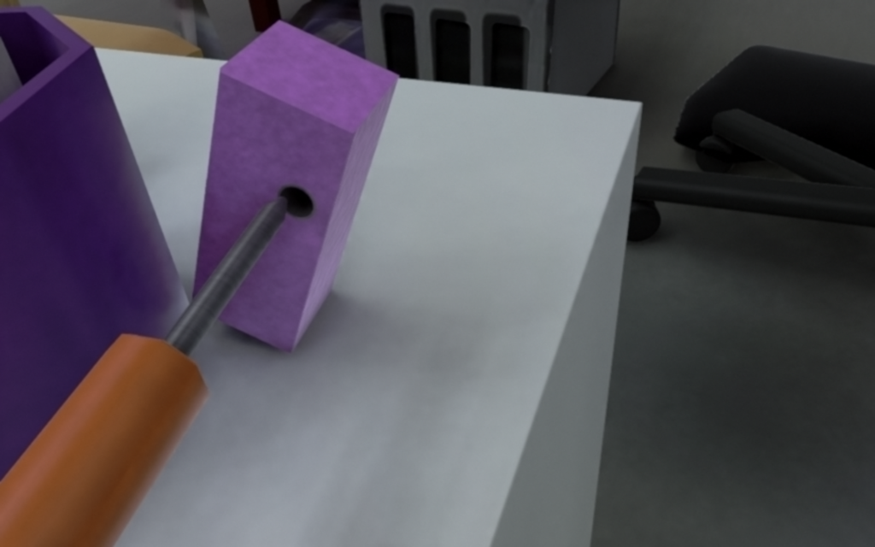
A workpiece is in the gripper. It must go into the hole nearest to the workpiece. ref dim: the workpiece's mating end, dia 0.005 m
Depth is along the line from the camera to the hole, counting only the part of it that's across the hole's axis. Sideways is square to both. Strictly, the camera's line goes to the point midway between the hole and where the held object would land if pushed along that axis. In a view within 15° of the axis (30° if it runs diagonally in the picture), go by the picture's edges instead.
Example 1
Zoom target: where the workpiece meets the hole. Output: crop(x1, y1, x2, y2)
crop(160, 120, 350, 310)
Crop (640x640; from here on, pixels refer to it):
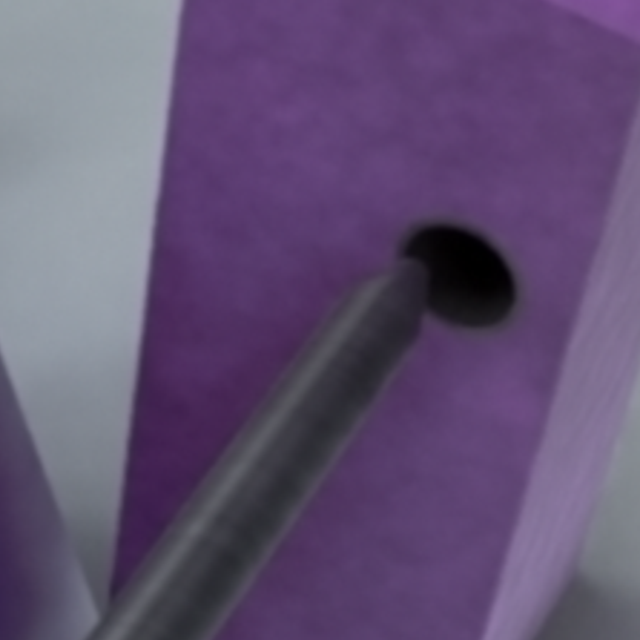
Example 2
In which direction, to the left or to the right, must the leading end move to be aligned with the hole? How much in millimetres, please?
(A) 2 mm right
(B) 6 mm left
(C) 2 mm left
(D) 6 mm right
A
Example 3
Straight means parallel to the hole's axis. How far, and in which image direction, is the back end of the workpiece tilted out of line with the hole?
3° to the right
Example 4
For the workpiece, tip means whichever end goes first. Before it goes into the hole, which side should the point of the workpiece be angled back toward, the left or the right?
It should be angled back toward the right.
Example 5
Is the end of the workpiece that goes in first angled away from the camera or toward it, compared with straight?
toward
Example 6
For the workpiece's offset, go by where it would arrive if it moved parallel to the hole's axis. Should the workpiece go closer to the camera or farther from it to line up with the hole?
Farther
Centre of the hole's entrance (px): (459, 277)
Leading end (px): (417, 267)
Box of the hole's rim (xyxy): [403, 225, 515, 327]
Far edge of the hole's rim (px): (431, 310)
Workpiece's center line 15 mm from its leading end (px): (302, 426)
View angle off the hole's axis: 44°
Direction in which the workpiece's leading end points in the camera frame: [0.27, -0.66, 0.70]
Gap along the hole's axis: 4 mm
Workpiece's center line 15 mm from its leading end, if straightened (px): (296, 414)
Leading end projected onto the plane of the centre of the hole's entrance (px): (443, 235)
